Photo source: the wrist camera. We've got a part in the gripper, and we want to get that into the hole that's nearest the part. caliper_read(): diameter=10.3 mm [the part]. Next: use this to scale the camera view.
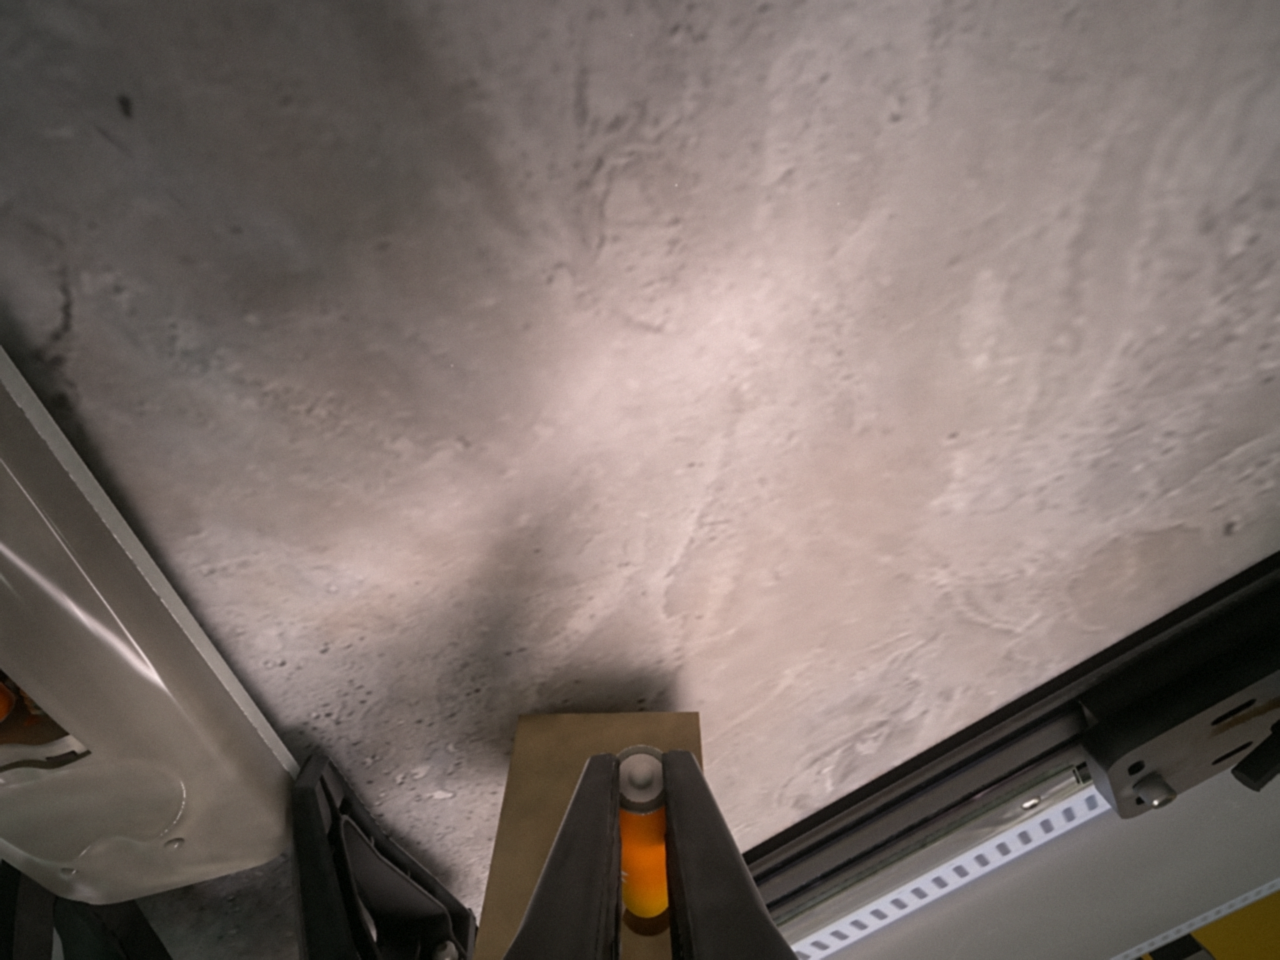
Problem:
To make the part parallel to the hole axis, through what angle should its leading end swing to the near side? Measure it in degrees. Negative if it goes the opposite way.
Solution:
3.0
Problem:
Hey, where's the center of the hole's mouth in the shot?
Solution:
(648, 900)
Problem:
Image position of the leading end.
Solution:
(646, 887)
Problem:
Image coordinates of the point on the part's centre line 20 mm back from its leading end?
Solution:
(644, 843)
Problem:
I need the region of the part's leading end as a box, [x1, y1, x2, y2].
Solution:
[619, 858, 673, 919]
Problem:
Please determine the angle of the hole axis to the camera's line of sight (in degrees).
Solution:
20.7
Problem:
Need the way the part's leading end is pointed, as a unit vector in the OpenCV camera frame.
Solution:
[0.03, 0.78, 0.62]
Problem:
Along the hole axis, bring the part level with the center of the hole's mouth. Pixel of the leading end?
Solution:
(647, 897)
